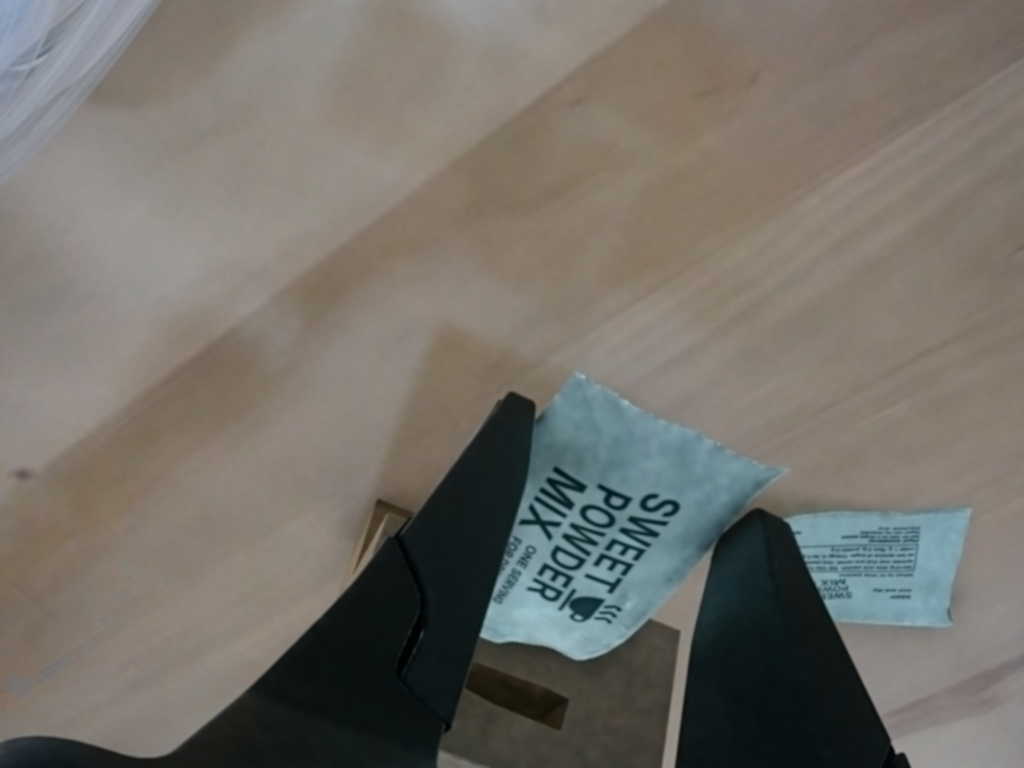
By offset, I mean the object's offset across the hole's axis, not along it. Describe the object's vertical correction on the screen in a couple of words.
Move it down
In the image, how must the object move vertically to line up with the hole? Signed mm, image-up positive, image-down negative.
-3.0 mm
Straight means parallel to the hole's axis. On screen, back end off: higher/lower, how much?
Higher, 7°
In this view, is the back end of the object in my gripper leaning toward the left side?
No
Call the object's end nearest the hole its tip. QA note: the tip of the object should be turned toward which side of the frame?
Right
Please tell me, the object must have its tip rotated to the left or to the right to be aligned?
To the right.
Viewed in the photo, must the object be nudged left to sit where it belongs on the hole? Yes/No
No
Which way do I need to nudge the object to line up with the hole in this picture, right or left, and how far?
Right, 4.0 mm
